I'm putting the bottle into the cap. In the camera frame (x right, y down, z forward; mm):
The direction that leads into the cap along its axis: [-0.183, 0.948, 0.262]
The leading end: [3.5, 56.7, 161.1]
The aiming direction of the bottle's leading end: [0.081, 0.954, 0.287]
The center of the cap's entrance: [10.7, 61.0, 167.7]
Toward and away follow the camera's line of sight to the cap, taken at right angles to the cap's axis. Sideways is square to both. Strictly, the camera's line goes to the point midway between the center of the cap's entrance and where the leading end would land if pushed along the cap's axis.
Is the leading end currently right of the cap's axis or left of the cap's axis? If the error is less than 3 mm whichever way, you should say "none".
left
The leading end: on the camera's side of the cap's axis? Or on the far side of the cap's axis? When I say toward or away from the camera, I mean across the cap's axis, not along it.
camera's side
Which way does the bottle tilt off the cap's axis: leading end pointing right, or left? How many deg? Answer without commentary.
right, 15°
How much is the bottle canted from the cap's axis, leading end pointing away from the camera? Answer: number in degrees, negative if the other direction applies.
4
